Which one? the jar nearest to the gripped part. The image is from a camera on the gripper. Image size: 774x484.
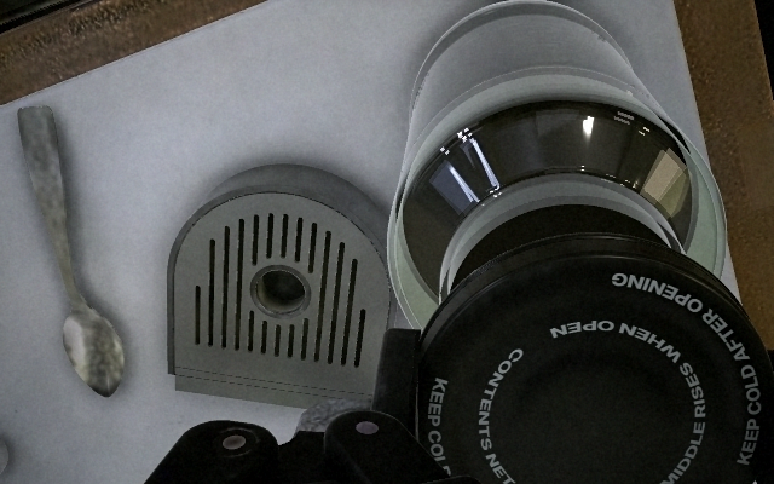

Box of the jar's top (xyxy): [439, 196, 698, 416]
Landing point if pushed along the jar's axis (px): x=561, y=301
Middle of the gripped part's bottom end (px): x=582, y=397
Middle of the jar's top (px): x=566, y=314
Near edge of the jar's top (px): x=540, y=198
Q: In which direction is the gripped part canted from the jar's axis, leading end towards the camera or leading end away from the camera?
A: Away
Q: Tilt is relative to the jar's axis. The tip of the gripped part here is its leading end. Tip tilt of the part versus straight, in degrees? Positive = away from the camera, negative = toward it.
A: +6°
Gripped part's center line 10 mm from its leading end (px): x=591, y=425
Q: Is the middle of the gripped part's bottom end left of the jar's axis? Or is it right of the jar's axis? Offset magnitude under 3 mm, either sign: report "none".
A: none
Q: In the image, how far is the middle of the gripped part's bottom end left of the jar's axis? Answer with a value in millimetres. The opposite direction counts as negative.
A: 1
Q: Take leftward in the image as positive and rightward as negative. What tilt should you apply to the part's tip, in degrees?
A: -3°
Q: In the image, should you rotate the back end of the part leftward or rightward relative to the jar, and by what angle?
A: Leftward, 3°
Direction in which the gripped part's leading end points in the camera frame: [0.06, -0.32, 0.94]
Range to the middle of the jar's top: 19.8 cm
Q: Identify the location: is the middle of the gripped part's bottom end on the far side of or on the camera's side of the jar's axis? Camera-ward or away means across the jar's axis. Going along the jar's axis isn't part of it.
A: Camera's side
